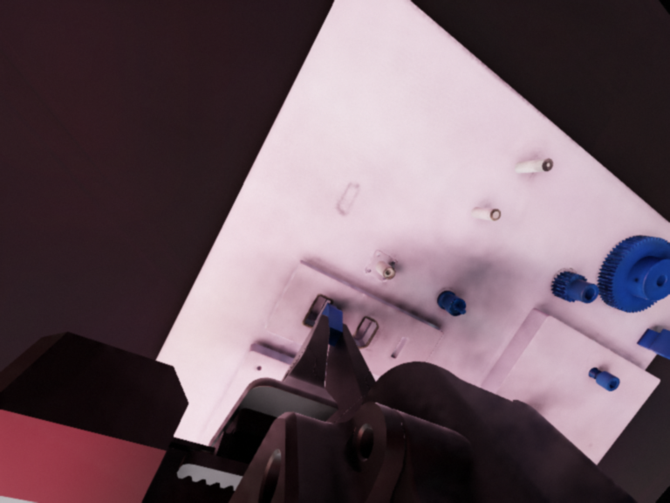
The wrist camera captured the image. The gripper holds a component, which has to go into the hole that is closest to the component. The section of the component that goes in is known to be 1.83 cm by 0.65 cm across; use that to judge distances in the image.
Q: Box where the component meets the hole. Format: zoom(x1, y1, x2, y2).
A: zoom(270, 260, 370, 360)
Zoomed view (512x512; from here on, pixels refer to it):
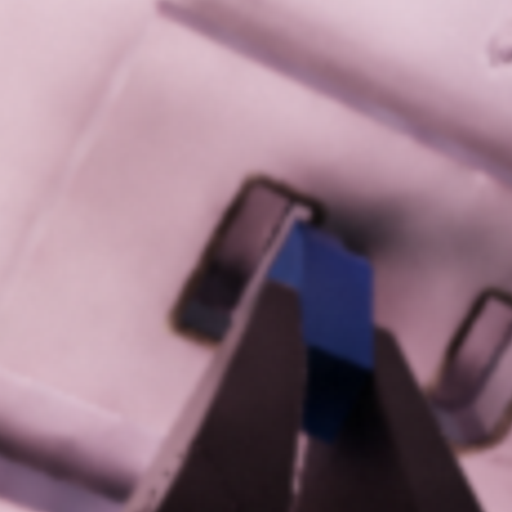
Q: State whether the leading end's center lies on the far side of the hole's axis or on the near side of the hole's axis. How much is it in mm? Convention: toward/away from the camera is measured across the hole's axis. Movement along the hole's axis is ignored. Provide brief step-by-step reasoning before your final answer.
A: Leading end at (284, 289), hole at (246, 266)
Gap along the axis ≈ 0.8 mm
Pushed straight in, it lands at (283, 286)
Its miss has a component of 29.7 px to the far side
Scale that way ≈ 7.23 px/mm
Offset = 29.7 / 7.23 = 4.1 mm
So: 4.1 mm to the far side
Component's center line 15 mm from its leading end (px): (302, 344)
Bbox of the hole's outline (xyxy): [176, 182, 315, 349]
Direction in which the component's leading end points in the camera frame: [-0.17, -0.20, 0.96]
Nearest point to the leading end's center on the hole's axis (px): (246, 269)
